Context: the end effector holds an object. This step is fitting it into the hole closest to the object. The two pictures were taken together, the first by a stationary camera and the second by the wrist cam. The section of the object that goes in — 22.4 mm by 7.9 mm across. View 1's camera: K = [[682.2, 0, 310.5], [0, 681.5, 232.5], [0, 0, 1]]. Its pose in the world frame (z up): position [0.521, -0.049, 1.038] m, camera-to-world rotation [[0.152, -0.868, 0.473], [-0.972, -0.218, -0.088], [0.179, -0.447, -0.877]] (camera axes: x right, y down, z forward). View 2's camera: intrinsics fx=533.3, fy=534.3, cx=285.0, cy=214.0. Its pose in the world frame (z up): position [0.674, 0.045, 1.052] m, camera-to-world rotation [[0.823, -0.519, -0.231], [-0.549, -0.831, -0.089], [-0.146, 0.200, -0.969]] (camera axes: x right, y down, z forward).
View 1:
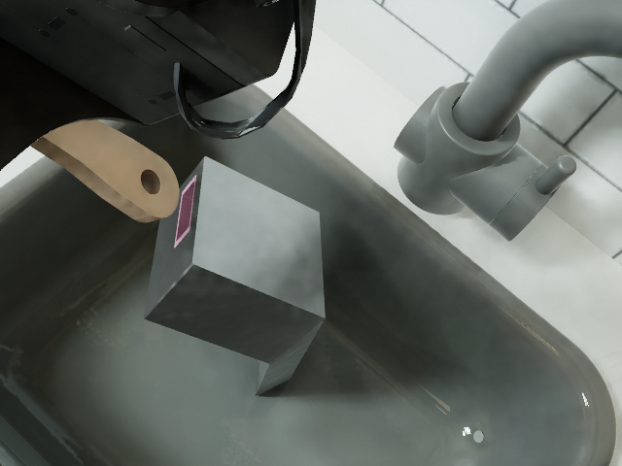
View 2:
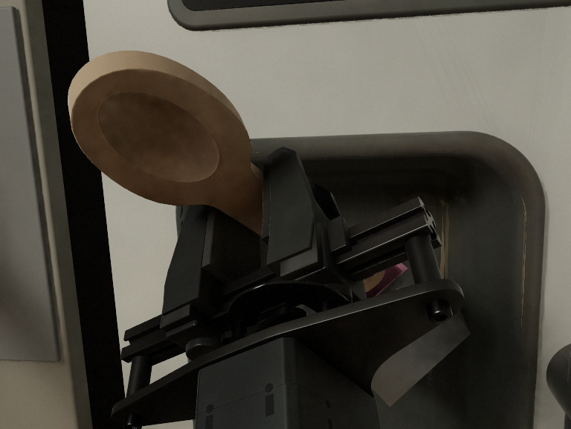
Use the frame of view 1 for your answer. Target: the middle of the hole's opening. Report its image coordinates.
(185, 210)

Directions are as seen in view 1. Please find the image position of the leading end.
(170, 203)

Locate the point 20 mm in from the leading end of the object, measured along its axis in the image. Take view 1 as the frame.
(128, 175)

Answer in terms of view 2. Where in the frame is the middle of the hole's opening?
(377, 284)

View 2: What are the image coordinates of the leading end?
(368, 282)

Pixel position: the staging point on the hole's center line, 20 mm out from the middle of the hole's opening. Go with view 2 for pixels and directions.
(355, 255)

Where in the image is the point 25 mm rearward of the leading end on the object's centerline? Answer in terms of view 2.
(342, 263)

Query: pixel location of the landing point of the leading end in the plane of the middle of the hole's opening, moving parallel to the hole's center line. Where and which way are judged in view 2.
(375, 291)

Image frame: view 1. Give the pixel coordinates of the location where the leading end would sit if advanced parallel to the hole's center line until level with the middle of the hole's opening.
(189, 211)

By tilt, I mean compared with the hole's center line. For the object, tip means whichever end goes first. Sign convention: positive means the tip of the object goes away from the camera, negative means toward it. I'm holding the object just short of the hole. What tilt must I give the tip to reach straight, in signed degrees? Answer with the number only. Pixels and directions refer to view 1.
-21

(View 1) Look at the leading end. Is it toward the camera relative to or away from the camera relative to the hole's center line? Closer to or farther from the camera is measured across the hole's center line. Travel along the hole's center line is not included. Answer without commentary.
toward

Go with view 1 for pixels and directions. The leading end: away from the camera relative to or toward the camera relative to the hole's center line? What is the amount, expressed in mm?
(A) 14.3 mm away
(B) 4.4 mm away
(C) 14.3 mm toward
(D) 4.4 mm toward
D

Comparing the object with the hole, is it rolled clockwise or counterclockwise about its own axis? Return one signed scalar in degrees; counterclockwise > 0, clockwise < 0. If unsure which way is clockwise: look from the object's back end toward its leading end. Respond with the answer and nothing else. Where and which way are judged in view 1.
-16

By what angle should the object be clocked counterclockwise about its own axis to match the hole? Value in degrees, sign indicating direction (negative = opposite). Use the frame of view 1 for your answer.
16

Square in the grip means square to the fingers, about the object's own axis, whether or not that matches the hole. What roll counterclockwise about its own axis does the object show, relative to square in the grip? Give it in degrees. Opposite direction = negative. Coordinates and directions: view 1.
12
